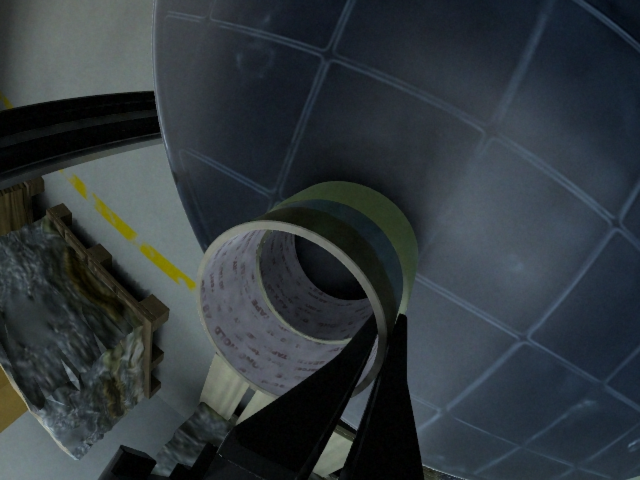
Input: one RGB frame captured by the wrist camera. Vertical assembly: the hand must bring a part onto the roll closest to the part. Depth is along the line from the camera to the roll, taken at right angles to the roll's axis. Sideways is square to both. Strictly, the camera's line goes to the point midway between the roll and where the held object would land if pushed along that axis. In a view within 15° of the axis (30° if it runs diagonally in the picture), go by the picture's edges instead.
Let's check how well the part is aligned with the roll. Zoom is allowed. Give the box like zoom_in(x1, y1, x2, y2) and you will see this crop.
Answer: zoom_in(150, 60, 480, 390)
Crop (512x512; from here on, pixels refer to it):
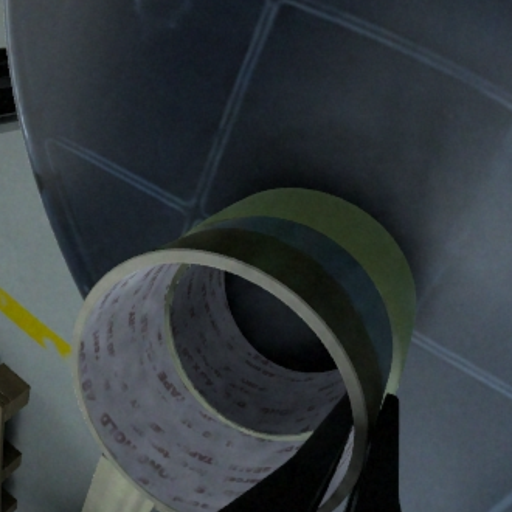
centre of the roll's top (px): (262, 351)
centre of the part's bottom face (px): (265, 342)
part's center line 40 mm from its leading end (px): (214, 398)
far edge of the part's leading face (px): (207, 417)
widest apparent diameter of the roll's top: 271 px
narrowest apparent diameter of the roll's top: 218 px
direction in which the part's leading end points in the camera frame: [0.35, -0.27, 0.90]
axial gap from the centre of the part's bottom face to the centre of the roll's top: 5 mm
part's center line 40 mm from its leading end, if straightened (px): (212, 410)

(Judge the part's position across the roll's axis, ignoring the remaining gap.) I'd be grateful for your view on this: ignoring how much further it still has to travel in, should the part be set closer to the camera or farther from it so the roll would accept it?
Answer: farther

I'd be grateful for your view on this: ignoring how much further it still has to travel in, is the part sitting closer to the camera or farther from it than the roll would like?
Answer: closer

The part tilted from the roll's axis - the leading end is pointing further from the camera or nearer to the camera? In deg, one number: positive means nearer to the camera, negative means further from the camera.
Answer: -6

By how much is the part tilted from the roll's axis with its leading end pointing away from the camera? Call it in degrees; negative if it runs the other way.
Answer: 6
